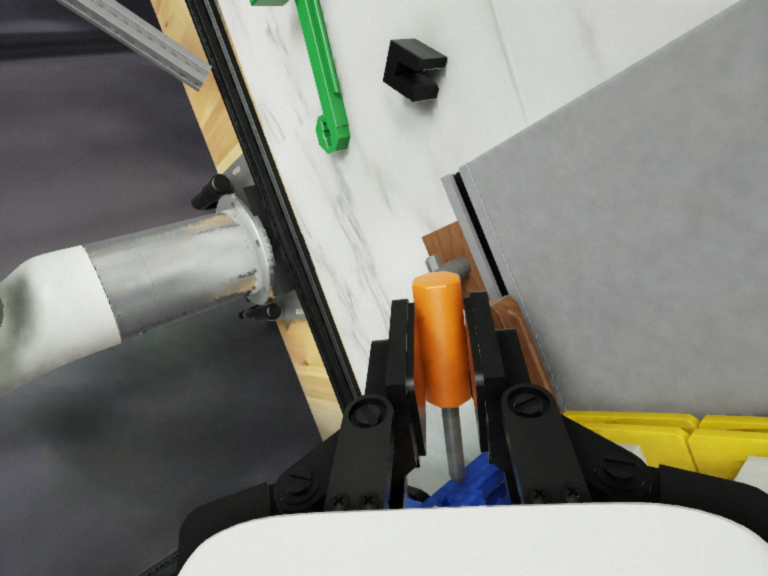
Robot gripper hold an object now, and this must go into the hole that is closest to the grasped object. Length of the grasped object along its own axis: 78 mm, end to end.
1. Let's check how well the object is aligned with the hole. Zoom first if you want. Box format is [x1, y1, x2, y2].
[380, 390, 520, 530]
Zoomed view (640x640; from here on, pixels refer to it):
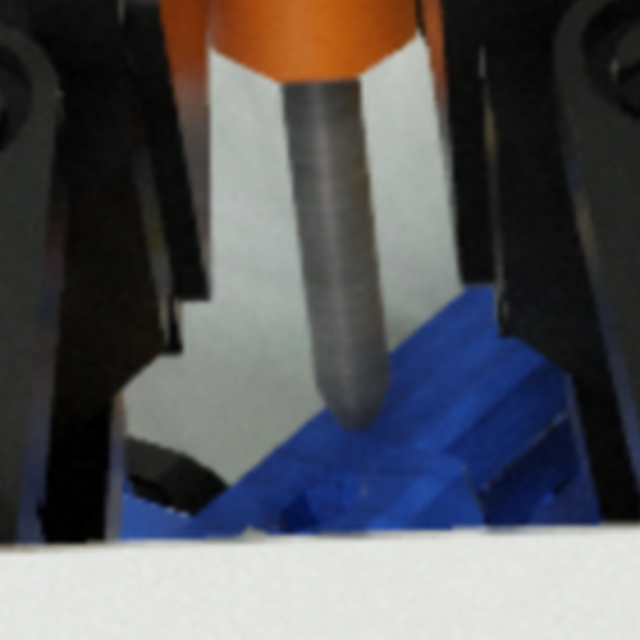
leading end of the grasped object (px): [356, 420]
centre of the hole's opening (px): [313, 496]
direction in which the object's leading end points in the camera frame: [0.14, 0.94, 0.30]
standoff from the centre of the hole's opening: 3 mm
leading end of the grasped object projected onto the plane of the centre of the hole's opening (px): [370, 454]

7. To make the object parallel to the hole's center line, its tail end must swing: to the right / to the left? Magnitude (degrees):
left, 13 degrees

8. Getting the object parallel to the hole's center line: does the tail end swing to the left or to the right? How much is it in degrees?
left, 13 degrees

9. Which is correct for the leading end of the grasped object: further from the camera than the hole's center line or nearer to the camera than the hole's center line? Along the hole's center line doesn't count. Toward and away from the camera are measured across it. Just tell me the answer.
further

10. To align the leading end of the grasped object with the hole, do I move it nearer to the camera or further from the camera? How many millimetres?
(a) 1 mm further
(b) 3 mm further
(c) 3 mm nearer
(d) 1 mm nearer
c

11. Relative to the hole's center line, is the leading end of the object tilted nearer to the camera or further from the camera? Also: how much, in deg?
further, 16 degrees
